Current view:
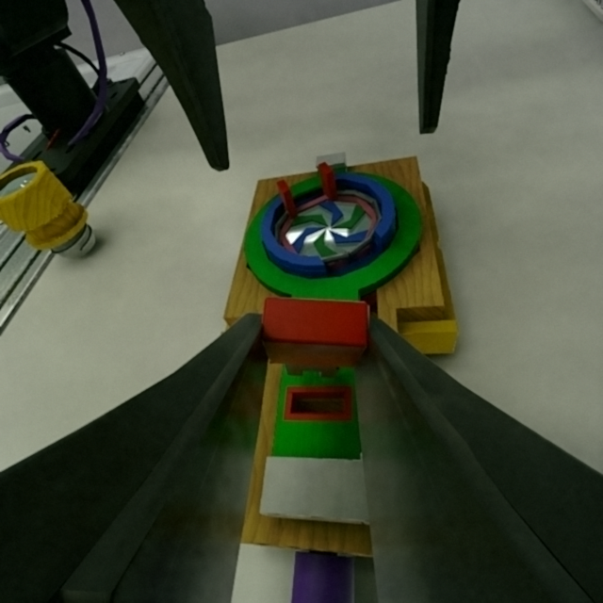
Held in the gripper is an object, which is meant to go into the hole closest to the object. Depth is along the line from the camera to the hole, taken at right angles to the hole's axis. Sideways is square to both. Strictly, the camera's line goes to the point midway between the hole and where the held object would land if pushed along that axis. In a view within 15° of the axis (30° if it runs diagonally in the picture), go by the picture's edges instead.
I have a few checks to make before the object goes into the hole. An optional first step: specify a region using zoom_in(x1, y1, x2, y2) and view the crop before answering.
zoom_in(180, 260, 400, 480)
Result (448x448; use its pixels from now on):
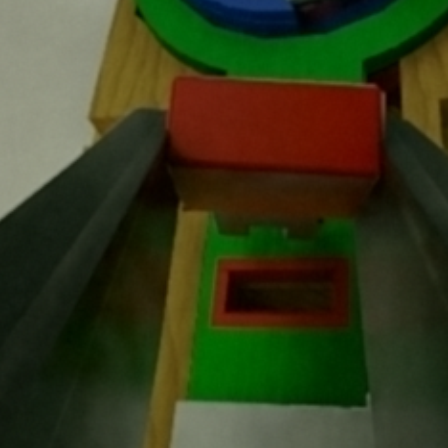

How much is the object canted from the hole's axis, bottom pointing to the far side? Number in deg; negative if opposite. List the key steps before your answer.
If it were straight, the object would be seen about 28° from end-on
It's seen about 11° from end-on
Its top leans 28 - 11 = 17° to the near side, so its bottom points to the far side
So: 17

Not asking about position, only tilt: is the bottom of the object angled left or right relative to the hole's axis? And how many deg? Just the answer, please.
left, 5°

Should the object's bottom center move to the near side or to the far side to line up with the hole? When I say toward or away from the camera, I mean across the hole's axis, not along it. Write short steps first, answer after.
Bottom at [266, 227], hole at [280, 291]
Gap along the axis ≈ 4.8 mm
Pushed straight in, it lands at [272, 239]
Its miss has a component of 50.0 px to the far side
Scale that way ≈ 5.57 px/mm
Offset = 50.0 / 5.57 = 9.0 mm
So: near side

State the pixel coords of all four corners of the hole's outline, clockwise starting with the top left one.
[230, 272], [334, 271], [333, 311], [227, 311]

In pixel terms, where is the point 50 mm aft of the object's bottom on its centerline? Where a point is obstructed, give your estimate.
[275, 129]

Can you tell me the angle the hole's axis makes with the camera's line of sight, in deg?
23°

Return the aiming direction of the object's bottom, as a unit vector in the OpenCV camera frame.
[0.01, 0.38, 0.92]

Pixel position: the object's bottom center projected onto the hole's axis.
[274, 280]
